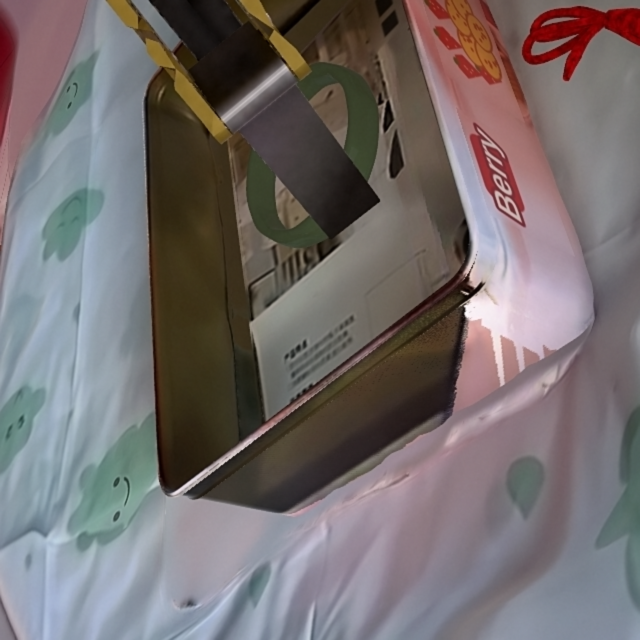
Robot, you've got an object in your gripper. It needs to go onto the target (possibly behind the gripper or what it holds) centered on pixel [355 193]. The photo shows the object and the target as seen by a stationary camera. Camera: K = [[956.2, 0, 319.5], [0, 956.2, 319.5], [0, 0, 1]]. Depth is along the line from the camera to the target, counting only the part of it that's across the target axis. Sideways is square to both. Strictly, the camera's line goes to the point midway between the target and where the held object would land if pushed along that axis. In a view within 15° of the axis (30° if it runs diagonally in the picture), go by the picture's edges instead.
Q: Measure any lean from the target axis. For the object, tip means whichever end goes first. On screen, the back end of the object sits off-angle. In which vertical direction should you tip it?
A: Up

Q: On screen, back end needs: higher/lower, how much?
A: Higher, 5°

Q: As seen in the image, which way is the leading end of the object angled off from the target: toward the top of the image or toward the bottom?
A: top

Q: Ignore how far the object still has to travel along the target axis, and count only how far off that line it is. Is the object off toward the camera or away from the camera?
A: away from the camera

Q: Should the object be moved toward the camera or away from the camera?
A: toward the camera

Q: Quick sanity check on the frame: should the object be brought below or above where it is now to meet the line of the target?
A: Below

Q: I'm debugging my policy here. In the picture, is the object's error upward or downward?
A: Upward

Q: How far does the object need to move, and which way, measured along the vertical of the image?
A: 6 mm toward the bottom
